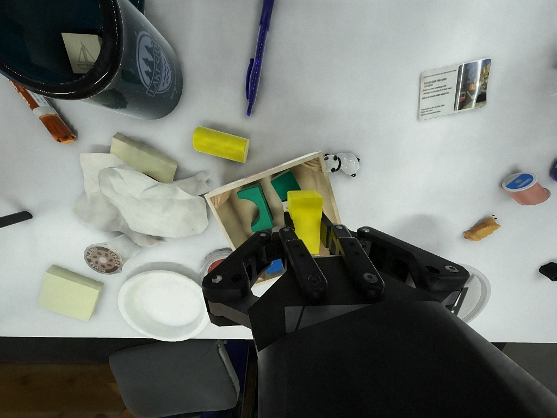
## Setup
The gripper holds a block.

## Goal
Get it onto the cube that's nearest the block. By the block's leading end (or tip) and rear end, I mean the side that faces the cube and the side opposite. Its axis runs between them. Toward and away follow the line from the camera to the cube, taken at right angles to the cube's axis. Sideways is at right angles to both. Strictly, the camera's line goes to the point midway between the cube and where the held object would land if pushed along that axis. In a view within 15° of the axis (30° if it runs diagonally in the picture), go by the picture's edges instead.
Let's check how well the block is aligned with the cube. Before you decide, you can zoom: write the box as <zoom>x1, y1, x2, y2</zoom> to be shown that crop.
<zoom>260, 170, 360, 270</zoom>
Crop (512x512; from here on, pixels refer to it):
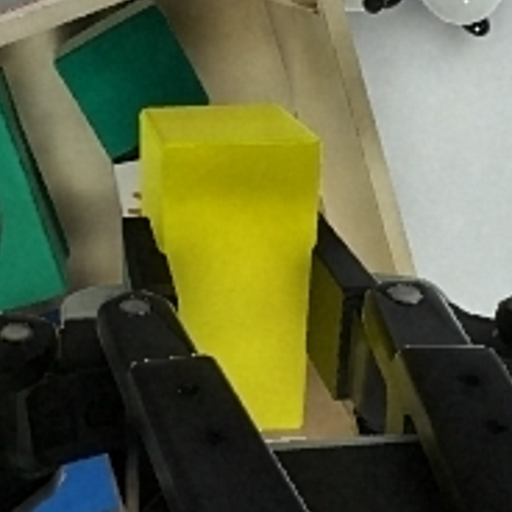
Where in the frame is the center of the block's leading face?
(207, 238)
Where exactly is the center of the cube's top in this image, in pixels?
(181, 208)
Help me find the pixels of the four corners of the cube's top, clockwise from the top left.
(111, 163), (232, 139), (248, 252), (132, 274)
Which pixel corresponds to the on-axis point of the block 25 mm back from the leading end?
(228, 288)
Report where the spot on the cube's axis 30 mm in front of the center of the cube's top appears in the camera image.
(199, 250)
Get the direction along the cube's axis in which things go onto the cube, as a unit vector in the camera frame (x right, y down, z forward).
[-0.04, -0.30, 0.95]
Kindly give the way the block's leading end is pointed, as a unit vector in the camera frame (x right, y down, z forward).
[-0.03, -0.33, 0.94]
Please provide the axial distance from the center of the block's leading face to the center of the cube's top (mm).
32 mm
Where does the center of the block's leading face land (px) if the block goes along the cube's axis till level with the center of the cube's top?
(186, 196)
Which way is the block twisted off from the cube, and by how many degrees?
Clockwise, 9.4°
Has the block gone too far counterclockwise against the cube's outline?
No
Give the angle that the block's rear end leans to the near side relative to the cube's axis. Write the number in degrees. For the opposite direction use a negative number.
-1.9
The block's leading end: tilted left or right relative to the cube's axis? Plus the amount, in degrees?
Right, 1.1 degrees
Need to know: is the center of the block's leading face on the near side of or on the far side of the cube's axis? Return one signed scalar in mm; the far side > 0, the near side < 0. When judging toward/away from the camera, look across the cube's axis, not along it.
-3
